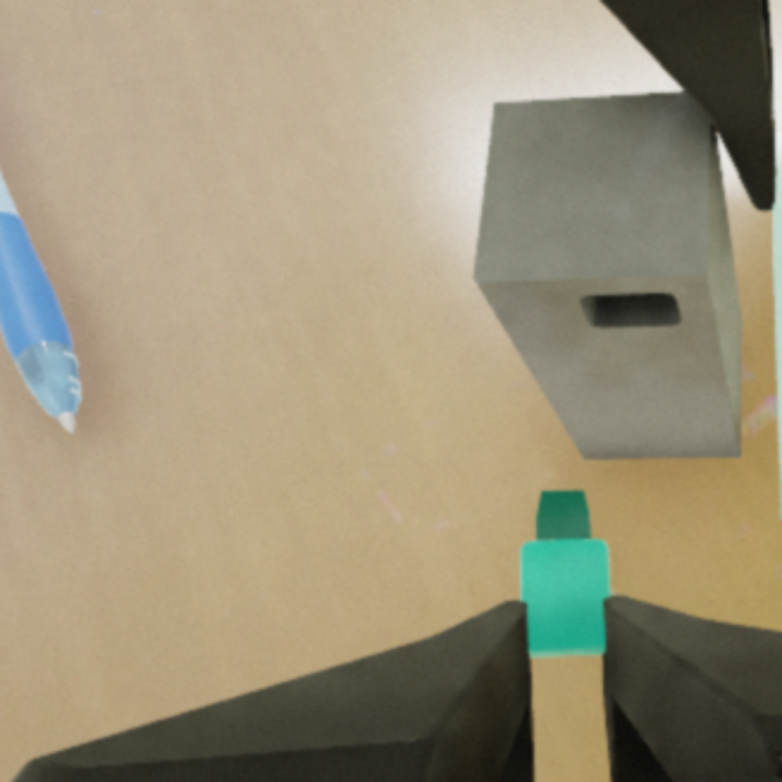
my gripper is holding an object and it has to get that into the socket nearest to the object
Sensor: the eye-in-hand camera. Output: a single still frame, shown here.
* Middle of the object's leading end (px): (562, 493)
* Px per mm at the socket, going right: 7.4
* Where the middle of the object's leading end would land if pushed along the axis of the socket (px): (577, 297)
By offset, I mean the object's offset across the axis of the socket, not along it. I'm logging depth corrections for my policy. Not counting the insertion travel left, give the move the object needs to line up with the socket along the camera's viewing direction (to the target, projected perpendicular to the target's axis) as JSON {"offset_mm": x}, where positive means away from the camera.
{"offset_mm": 2.6}
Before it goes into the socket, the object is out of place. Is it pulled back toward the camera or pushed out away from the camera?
Pulled back
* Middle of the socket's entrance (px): (631, 311)
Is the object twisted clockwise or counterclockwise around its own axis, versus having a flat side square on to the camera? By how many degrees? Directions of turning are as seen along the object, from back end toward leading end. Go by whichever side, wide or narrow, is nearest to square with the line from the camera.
Clockwise, 1 deg
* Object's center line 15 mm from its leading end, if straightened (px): (553, 615)
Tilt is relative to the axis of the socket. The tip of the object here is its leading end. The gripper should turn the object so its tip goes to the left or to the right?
So the tip goes to the right.
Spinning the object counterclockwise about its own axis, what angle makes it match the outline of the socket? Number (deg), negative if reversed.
13
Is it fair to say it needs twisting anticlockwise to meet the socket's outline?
Yes
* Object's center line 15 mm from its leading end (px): (565, 614)
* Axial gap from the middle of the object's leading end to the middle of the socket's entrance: 27.3 mm
